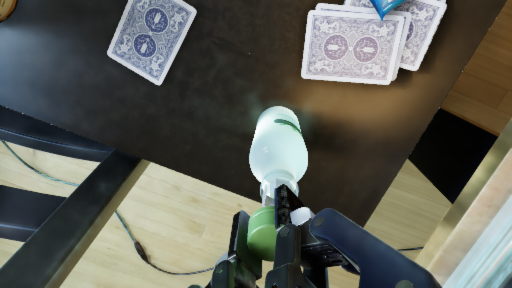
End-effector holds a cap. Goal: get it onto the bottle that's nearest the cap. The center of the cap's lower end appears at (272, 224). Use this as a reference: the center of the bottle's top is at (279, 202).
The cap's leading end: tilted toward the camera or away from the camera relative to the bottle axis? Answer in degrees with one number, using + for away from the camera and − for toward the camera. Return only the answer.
-5.9
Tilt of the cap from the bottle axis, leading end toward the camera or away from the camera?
Toward
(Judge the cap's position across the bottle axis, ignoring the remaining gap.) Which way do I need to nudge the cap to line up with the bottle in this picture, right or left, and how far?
Right, 4.5 mm
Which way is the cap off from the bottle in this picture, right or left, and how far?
Left, 4.5 mm
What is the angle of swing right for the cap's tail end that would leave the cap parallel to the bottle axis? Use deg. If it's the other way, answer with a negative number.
-0.7
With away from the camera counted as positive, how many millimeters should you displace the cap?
-5.3 mm
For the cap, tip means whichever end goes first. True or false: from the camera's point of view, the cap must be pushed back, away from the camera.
False
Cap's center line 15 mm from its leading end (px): (272, 243)
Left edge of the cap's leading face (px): (248, 224)
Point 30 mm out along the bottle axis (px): (280, 232)
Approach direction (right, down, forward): [0.06, -0.35, 0.93]
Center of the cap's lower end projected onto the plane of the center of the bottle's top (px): (272, 209)
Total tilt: 5.9°
